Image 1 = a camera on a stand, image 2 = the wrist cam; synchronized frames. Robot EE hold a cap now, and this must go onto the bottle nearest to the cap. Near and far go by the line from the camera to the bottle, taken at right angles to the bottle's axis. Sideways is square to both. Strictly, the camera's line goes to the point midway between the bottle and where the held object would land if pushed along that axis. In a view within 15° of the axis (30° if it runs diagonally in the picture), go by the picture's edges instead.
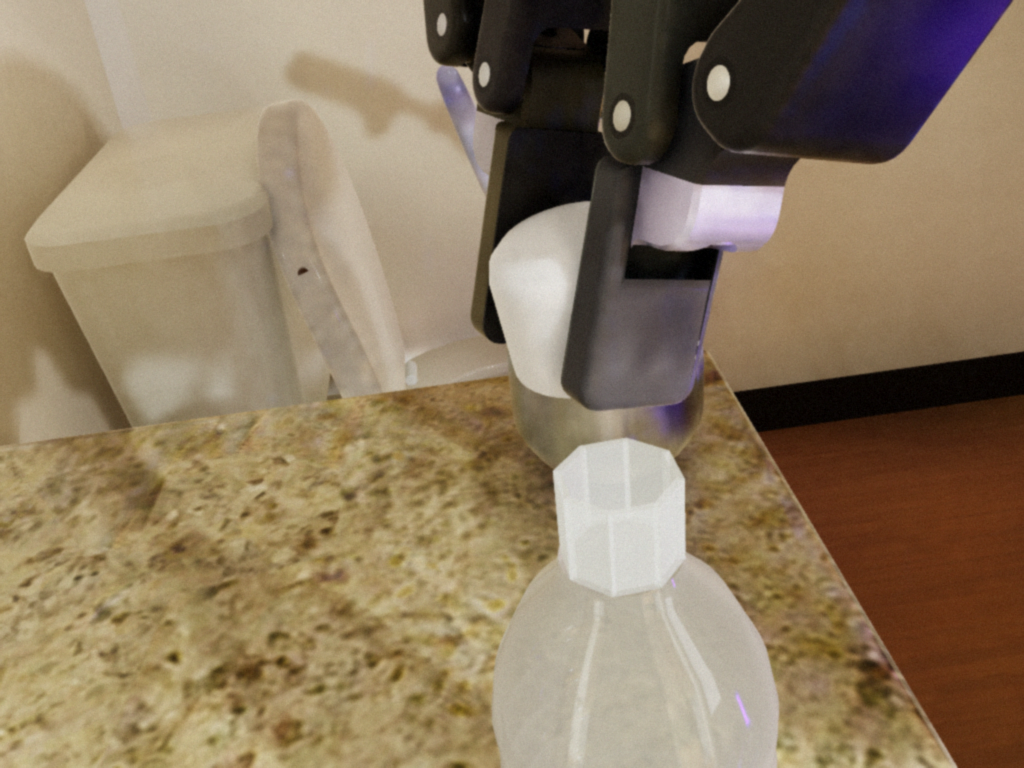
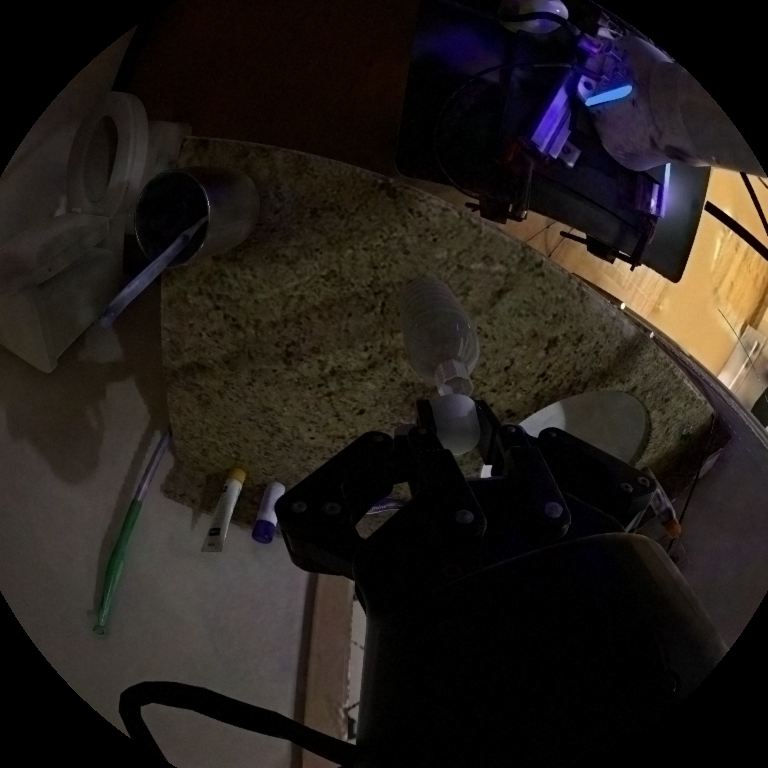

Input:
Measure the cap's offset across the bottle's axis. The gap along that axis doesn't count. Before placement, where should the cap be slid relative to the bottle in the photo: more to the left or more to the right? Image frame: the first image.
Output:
It should be slid more to the right.

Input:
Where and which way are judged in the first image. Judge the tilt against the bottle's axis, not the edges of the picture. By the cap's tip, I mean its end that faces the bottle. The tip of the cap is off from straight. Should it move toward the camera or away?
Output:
toward

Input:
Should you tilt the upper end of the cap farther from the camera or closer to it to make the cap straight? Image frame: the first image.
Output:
farther

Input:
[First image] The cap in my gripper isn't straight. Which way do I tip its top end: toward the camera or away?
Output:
Away from the camera.

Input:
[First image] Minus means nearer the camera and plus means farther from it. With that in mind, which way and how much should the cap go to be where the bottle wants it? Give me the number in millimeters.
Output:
-7.1 mm

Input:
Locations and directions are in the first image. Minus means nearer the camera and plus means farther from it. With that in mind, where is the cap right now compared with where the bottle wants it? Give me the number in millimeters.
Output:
+7.1 mm

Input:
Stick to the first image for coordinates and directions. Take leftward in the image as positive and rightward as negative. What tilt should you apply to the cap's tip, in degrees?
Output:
9°

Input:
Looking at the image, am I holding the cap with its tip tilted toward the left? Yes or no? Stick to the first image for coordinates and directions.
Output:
No

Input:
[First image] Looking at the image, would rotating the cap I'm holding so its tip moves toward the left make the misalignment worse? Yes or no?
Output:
No
